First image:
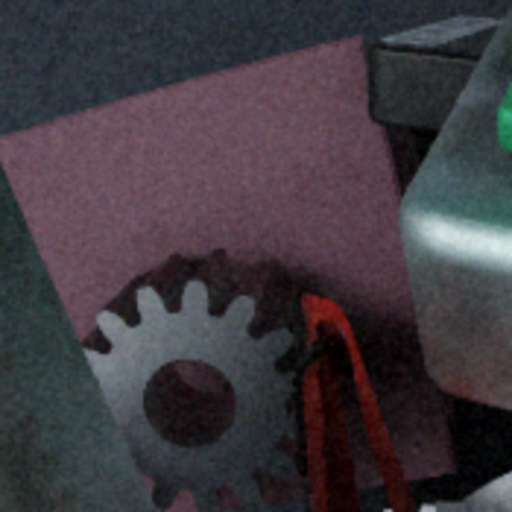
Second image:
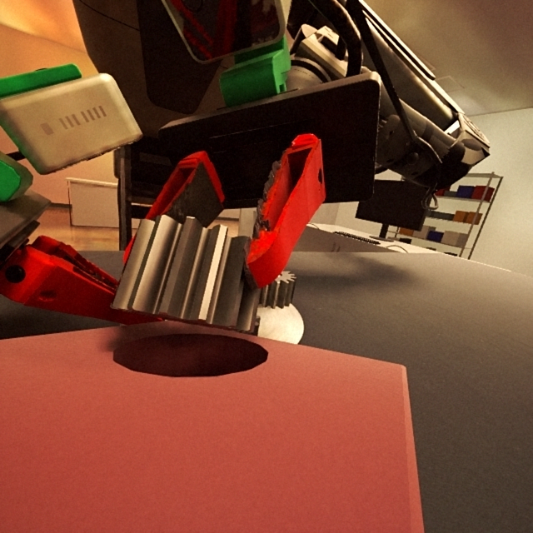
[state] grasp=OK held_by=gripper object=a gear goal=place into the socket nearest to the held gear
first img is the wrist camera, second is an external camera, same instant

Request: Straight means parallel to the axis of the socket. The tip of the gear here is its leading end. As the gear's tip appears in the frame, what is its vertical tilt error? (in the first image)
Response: Tip tilted up
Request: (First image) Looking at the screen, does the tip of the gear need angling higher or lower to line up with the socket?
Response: Lower
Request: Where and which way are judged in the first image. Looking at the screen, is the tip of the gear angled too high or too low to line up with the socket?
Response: Too high
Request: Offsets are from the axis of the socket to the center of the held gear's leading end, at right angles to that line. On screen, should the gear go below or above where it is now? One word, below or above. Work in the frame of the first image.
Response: below
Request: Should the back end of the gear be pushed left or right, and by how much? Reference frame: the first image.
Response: Left, 5.1°
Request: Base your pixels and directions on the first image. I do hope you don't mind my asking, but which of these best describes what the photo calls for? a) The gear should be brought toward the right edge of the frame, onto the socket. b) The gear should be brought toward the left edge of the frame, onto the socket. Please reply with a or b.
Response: b
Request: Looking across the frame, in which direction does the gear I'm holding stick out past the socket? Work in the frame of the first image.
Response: To the right.
